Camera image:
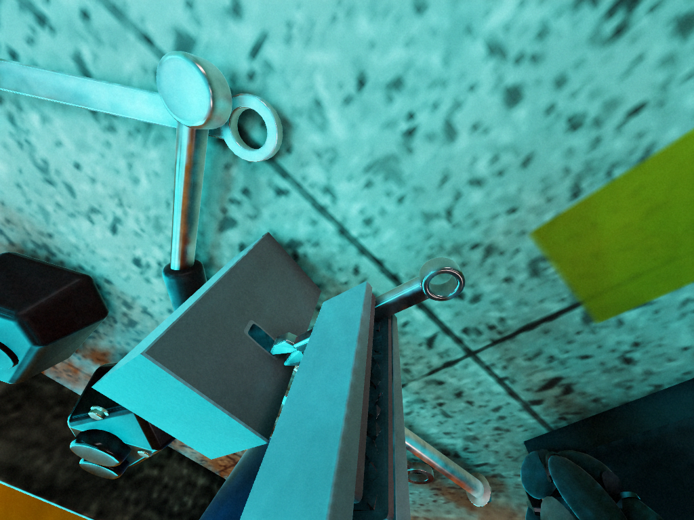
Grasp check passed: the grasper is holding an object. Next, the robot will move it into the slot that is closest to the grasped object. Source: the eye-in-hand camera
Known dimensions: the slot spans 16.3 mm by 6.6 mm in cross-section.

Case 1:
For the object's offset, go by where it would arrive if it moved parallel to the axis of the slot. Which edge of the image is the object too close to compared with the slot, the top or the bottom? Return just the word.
bottom
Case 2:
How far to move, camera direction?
3.3 mm toward the camera.
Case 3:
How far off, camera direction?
3.3 mm too far from the camera.
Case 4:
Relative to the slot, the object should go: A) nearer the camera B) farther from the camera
A
